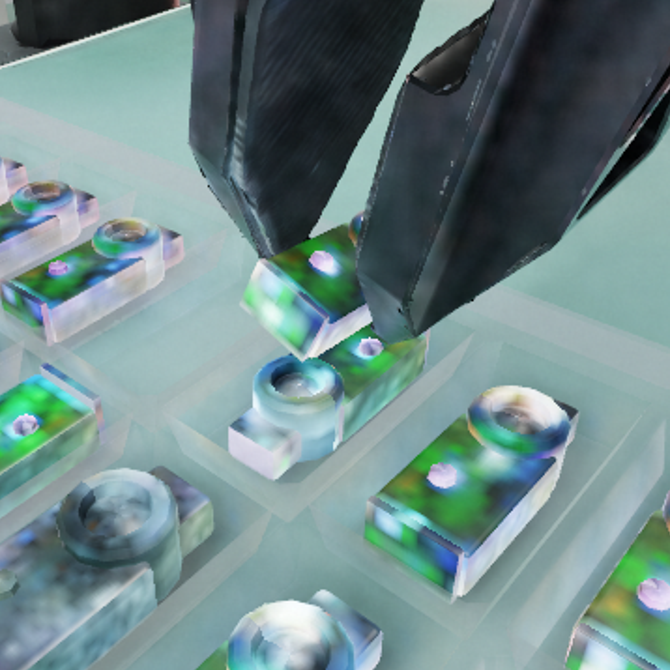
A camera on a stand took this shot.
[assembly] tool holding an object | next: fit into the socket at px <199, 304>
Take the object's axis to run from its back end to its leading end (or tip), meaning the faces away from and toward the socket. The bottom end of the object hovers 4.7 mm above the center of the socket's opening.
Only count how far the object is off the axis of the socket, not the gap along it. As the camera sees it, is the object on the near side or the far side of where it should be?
the near side
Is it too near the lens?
Yes
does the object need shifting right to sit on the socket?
no
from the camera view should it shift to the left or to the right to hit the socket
to the left
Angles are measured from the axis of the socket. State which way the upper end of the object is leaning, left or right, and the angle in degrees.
Right, 20 degrees
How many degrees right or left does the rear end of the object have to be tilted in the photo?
20° left.
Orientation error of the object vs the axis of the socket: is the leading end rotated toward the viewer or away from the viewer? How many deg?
8° away
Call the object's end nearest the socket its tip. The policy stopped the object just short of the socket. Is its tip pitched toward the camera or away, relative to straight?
Its tip is pitched away from the camera.
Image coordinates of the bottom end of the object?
(341, 292)
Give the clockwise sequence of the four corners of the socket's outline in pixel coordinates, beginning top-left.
(47, 337), (238, 231), (339, 273), (147, 401)
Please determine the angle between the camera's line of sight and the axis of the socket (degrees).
56
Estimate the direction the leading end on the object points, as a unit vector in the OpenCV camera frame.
[-0.29, 0.70, 0.66]
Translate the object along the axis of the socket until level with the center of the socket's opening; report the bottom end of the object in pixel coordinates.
(340, 319)
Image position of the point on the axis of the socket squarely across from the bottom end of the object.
(197, 278)
